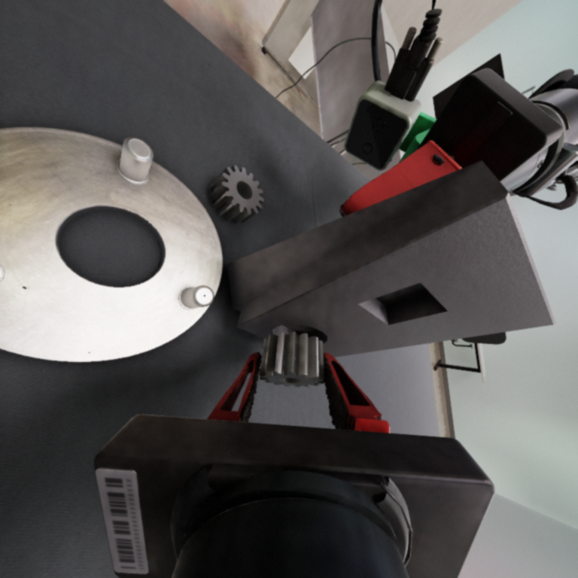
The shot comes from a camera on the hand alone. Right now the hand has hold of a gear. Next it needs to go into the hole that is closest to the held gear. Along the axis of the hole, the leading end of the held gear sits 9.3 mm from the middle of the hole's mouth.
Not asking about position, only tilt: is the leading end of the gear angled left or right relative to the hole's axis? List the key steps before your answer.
Leading end at (293, 343)
20 mm back along its center line: (292, 372)
If it were straight, that would be at (289, 372)
The difference has a component of 2.4 px right
At about 1.5 px/mm, that's 2.4 / 1.5 = 1.6 mm
Its back end leans asin(1.6 / 20) = 5° that way, so its leading end points left
Final answer: left

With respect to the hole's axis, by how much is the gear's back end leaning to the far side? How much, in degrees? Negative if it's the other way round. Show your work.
If it were straight, the gear would be seen about 71° from end-on
It's seen about 70° from end-on
Its back end leans 71 - 70 = 1° to the near side, so its leading end points to the far side
Final answer: -1

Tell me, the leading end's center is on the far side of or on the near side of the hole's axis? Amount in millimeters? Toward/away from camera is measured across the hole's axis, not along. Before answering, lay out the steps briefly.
Leading end at (293, 343), hole at (299, 336)
Gap along the axis ≈ 9.3 mm
Pushed straight in, it lands at (295, 331)
Its miss has a component of 4.4 px to the near side
Scale that way ≈ 0.49 px/mm
Offset = 4.4 / 0.49 = 9.0 mm
Final answer: 9.0 mm to the near side

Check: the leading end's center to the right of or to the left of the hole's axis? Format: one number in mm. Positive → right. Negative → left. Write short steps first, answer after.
Leading end at (293, 343), hole at (299, 336)
Gap along the axis ≈ 9.3 mm
Pushed straight in, it lands at (295, 331)
Its miss has a component of 5.0 px left
Scale that way ≈ 1.31 px/mm
Offset = 5.0 / 1.31 = 3.8 mm
Final answer: -3.8

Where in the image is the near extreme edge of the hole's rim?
(301, 325)

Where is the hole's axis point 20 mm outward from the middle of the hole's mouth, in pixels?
(296, 362)

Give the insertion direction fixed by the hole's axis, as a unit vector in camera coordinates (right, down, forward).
[0.15, -0.82, 0.55]

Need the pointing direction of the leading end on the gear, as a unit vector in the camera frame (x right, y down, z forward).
[0.06, -0.81, 0.58]
